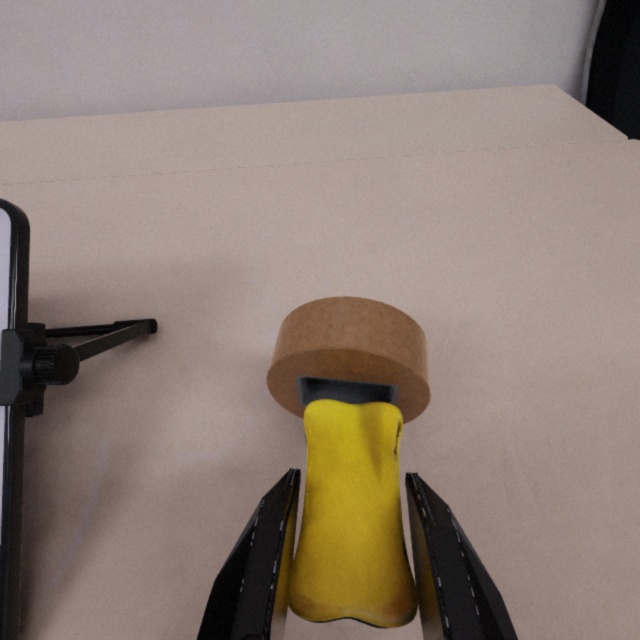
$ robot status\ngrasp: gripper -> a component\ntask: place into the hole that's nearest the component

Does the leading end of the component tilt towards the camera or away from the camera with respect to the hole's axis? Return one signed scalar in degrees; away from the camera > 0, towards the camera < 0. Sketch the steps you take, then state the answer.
If it were straight, the component would be seen about 63° from end-on
It's seen about 64° from end-on
Its back end leans 64 - 63 = 1° away from the camera, so its leading end points towards the camera
So: -1
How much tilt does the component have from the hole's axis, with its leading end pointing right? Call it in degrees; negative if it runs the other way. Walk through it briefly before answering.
Leading end at (351, 410)
50 mm back along its center line: (350, 557)
If it were straight, that would be at (339, 555)
The difference has a component of 11.9 px right
At about 3.2 px/mm, that's 11.9 / 3.2 = 3.7 mm
Its back end leans asin(3.7 / 50) = 4° that way, so its leading end points left
So: -4
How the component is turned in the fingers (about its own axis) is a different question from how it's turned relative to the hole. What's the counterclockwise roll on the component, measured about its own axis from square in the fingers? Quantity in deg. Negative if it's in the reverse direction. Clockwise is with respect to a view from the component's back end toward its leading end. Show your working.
Across its leading end, its midline runs from (312, 408) to (391, 412)
Square in the fingers, that would run from (312, 409) to (391, 412)
So it's rolled about 1° clockwise
So: -1
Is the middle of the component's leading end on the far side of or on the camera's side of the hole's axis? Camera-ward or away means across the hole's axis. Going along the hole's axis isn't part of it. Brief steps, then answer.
Leading end at (351, 410), hole at (345, 396)
Gap along the axis ≈ 8.0 mm
Pushed straight in, it lands at (353, 393)
Its miss has a component of 3.9 px towards the camera
Scale that way ≈ 1.17 px/mm
Offset = 3.9 / 1.17 = 3.3 mm
So: camera's side
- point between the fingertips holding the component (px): (350, 473)
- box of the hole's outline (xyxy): [298, 376, 395, 414]
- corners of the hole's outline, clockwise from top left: (298, 376), (395, 386), (388, 414), (302, 404)
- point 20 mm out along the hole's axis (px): (341, 441)
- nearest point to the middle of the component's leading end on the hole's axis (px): (344, 413)
